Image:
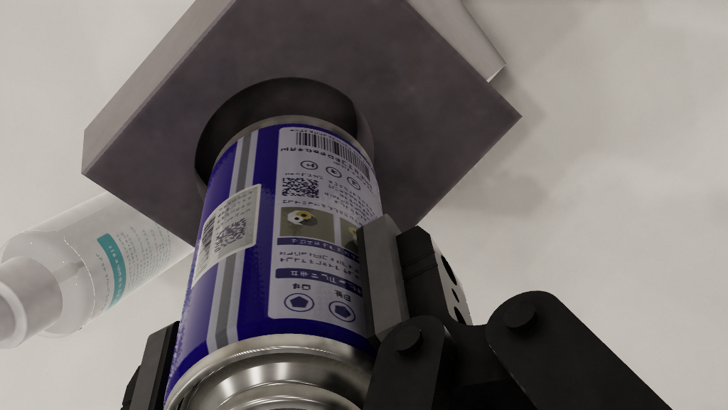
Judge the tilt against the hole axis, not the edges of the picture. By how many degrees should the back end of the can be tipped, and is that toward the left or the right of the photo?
11.7°, toward the right.

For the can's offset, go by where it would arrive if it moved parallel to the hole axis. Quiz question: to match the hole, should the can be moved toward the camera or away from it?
Toward it
